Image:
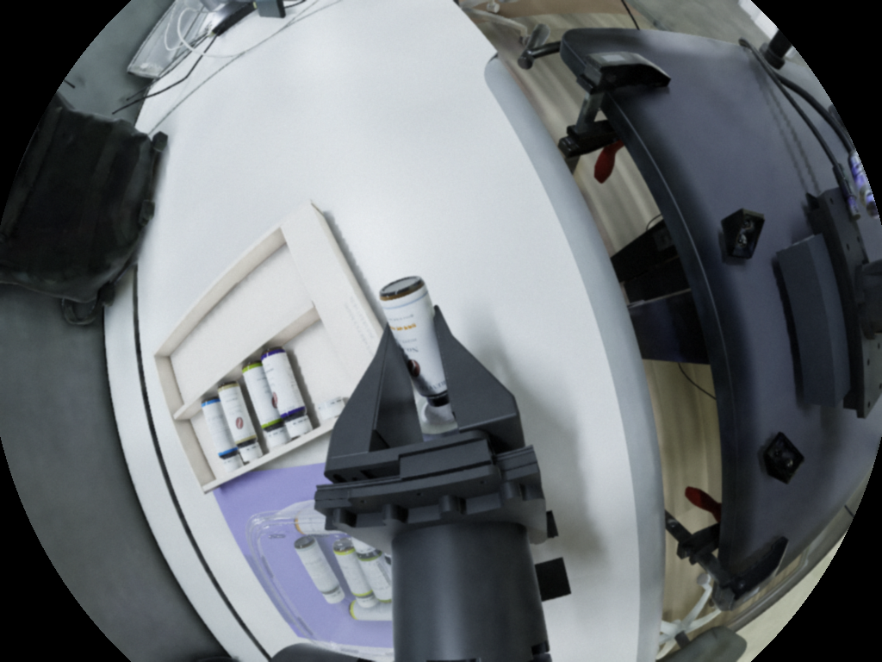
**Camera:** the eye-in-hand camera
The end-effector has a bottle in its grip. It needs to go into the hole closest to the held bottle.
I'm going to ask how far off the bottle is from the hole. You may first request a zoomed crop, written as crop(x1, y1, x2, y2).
crop(340, 230, 550, 440)
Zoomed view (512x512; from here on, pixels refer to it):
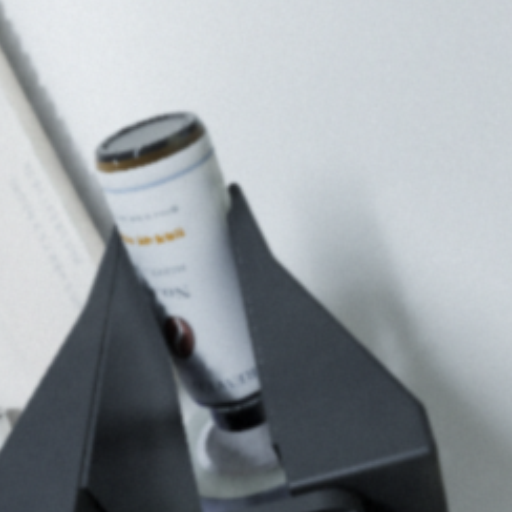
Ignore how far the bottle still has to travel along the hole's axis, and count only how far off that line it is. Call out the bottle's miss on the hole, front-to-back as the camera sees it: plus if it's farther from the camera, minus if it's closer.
-4.7 mm
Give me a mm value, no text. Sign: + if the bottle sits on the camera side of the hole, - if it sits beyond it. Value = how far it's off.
4.7
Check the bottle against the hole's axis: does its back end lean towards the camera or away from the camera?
Towards
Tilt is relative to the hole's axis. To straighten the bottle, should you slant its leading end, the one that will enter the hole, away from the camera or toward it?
toward
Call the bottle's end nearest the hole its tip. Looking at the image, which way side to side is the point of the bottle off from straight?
Left
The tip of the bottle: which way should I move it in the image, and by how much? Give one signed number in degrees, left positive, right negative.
-6°
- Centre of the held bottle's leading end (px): (246, 407)
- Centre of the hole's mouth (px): (258, 427)
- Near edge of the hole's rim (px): (275, 458)
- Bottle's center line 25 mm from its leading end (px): (214, 320)
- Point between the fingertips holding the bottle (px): (188, 220)
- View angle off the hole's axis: 55°
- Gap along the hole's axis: 10.1 mm
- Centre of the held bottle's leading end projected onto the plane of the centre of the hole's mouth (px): (262, 437)
